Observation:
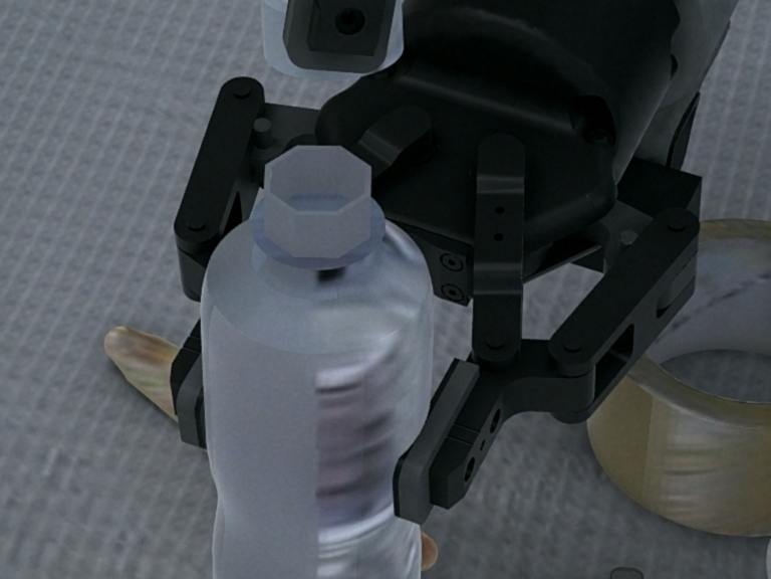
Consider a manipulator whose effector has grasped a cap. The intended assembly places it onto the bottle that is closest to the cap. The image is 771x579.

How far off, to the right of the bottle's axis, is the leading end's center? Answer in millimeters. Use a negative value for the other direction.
3

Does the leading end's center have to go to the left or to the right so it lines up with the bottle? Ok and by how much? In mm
3 mm left

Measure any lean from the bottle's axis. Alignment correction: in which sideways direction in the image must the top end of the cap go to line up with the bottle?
Right

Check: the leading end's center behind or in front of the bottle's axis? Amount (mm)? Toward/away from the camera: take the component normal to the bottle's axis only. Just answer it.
14 mm behind

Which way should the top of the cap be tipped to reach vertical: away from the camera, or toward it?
toward
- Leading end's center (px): (333, 49)
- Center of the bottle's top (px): (317, 179)
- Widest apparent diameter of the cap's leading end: 139 px
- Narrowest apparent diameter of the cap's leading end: 59 px
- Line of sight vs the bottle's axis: 50 degrees
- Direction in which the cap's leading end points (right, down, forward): [0.04, 0.86, 0.50]
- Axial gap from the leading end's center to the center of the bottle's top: 26 mm
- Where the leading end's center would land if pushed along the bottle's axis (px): (333, 140)
